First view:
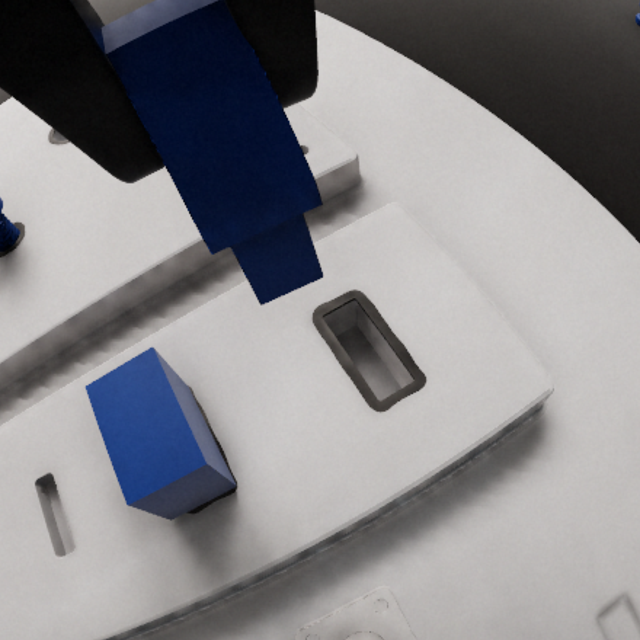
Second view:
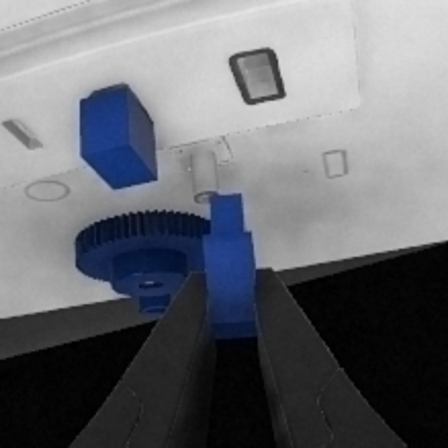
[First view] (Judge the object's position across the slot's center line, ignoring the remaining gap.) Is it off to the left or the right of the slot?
left

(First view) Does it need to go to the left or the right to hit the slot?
right

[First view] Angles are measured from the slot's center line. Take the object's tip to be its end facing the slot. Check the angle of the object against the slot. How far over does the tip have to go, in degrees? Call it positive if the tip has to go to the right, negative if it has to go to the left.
-5°

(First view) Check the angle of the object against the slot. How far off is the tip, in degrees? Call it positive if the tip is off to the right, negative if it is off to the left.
+5°

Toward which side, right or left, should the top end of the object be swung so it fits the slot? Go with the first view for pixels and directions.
right

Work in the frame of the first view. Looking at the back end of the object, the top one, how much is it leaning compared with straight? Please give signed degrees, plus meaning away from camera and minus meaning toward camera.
+6°

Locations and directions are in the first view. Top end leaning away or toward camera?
away

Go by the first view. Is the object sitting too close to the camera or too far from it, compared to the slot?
Too close

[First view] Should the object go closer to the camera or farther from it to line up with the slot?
Farther

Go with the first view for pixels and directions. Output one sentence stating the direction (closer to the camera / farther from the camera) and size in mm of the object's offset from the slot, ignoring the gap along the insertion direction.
The object is 2.5 mm closer to the camera.

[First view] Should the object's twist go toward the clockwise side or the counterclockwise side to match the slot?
counterclockwise

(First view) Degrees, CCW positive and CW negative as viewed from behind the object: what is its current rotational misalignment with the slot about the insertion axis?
-8°

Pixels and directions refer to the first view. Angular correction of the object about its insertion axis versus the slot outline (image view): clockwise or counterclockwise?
counterclockwise
